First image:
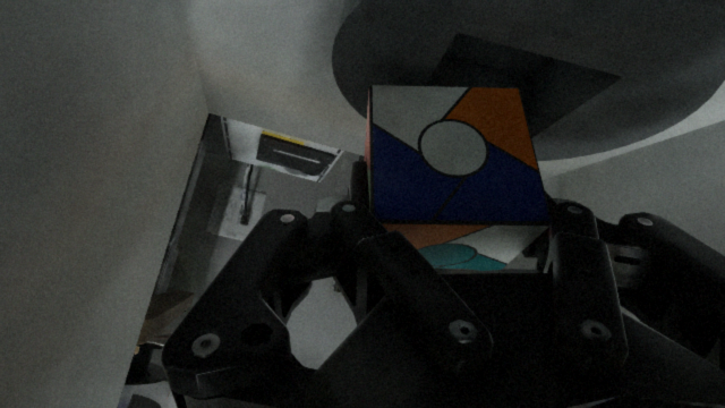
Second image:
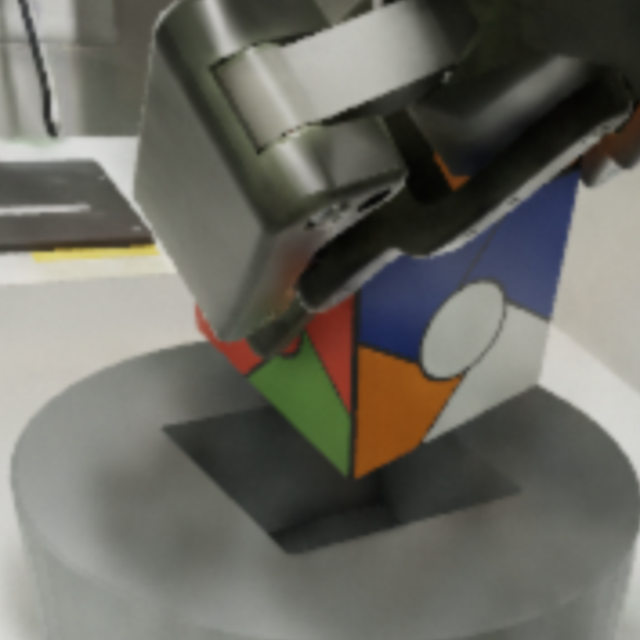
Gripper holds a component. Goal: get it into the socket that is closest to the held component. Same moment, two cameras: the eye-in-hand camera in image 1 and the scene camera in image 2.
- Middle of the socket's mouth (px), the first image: (499, 97)
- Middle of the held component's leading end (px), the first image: (430, 132)
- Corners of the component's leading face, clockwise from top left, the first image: (369, 83), (520, 86), (476, 168), (363, 166)
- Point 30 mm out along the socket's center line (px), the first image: (491, 167)
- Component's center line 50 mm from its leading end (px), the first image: (441, 237)
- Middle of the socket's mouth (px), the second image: (342, 459)
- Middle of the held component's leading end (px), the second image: (371, 357)
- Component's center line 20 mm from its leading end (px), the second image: (374, 285)
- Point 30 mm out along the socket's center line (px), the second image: (343, 328)
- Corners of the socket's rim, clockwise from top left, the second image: (158, 427), (384, 383), (525, 492), (289, 556)
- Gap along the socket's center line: 11.8 mm
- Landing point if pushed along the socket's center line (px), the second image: (370, 404)
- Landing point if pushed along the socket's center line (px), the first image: (434, 108)

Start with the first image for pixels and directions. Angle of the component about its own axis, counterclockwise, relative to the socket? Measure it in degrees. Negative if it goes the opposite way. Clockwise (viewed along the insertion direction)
8

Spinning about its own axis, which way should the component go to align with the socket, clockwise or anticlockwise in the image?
It should go clockwise.

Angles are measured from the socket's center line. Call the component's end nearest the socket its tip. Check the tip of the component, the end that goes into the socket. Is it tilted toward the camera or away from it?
Away from it

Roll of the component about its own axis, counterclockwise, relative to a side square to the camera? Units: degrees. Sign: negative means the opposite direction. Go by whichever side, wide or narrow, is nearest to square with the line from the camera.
-14

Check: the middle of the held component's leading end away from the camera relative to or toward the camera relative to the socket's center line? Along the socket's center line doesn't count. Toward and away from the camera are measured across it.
Away

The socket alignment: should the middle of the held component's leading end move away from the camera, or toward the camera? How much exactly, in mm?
Toward, 13.4 mm
